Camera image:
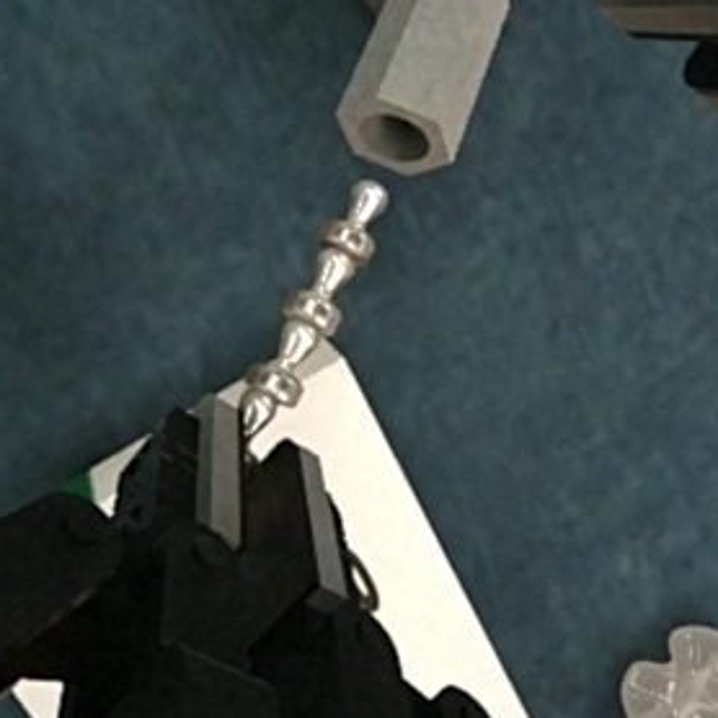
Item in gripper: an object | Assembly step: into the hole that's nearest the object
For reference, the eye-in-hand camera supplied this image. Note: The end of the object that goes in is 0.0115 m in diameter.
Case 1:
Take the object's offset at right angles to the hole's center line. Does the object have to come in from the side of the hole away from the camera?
Yes
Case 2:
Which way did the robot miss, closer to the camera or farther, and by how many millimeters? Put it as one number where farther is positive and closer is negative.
+5.3 mm
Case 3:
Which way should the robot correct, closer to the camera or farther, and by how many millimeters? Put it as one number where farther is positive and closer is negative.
-5.3 mm
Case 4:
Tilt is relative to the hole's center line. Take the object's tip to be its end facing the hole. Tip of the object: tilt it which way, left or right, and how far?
4° to the left
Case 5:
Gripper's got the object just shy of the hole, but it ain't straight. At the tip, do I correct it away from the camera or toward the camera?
Away
